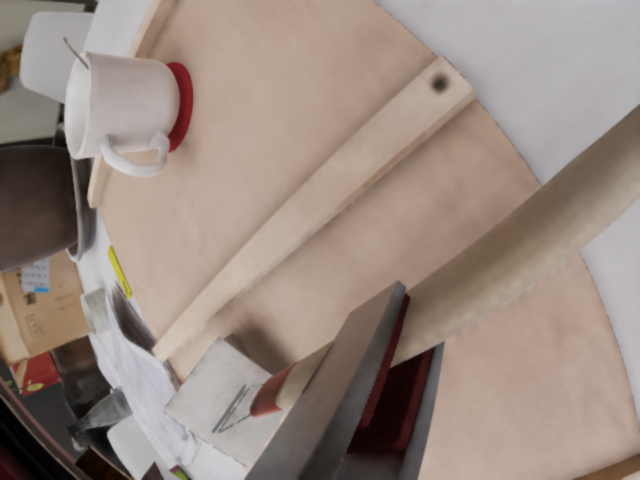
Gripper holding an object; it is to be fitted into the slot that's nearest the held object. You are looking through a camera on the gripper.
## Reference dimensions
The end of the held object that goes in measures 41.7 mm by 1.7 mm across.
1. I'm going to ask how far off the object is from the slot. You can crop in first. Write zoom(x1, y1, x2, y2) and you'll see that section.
zoom(180, 300, 360, 480)
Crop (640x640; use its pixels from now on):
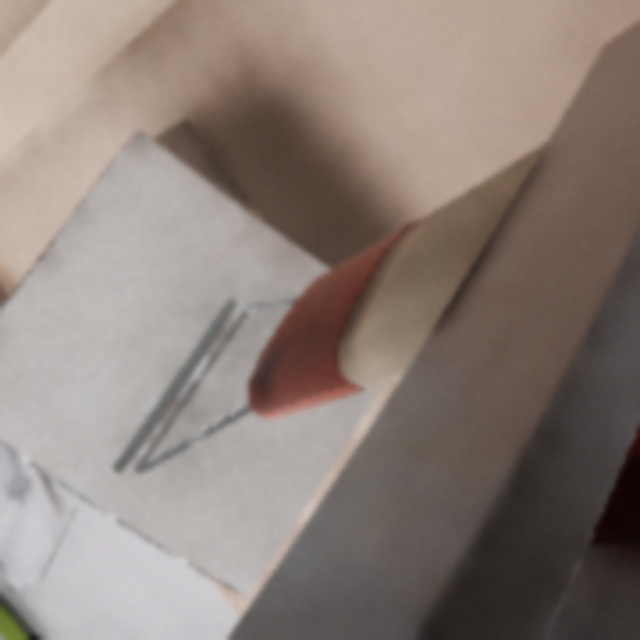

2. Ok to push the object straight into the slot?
Not yet. Tilt the object's back end 9° left and 12° down in the image, pivoting on its leading end. Roll it 3° counterclockwise, as seen from its back end. Move the object 1.7 mm left. Then slide it straight in.

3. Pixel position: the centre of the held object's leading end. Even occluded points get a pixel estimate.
[192, 388]

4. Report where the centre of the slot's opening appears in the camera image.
[176, 386]

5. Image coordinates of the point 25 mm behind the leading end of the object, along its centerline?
[240, 368]

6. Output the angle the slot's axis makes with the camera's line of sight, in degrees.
10

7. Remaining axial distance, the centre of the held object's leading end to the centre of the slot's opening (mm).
Hard to tell when looking along the axis: about 0 to 23 mm. A side view would settle it.

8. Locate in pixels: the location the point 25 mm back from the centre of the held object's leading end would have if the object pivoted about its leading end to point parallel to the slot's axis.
[218, 399]

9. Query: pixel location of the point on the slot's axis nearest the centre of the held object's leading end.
[183, 389]

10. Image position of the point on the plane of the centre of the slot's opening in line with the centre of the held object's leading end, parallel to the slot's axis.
[185, 385]
